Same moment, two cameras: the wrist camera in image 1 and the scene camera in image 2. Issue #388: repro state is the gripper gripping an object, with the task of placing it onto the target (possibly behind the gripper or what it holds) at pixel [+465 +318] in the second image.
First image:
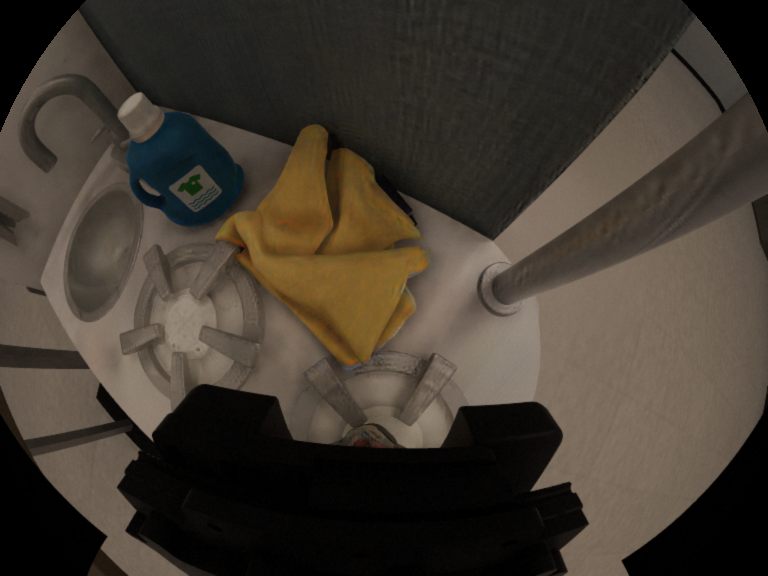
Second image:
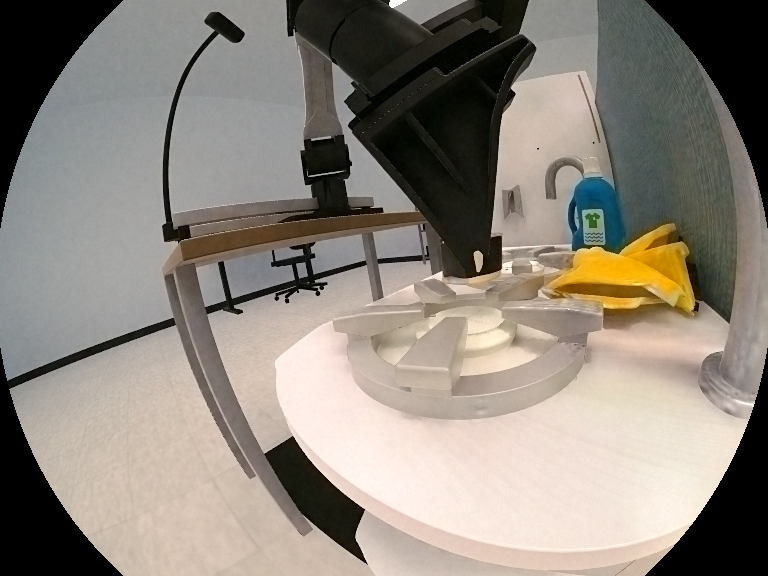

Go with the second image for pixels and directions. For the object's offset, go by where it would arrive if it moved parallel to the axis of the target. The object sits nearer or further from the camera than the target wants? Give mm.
Further, 8.6 mm.
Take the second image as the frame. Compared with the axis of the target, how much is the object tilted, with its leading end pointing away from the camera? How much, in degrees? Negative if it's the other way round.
-0.9
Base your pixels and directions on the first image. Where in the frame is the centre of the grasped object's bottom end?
(370, 447)
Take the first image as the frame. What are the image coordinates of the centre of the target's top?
(382, 445)
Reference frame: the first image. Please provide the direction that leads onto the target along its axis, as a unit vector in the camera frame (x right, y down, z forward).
[-0.05, 0.19, 0.98]
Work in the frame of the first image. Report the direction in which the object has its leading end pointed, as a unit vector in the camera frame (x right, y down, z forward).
[-0.03, 0.17, 0.98]
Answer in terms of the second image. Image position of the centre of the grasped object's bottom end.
(471, 279)
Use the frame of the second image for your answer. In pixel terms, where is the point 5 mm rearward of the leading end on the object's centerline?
(470, 270)
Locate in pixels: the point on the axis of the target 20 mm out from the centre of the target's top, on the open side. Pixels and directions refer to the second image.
(462, 281)
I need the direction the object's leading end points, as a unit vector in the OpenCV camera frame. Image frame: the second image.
[0.18, 0.97, 0.17]
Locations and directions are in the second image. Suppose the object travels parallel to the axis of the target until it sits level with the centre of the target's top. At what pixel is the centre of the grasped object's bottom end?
(474, 312)
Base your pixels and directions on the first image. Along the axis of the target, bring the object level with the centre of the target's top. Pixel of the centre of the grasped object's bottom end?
(370, 437)
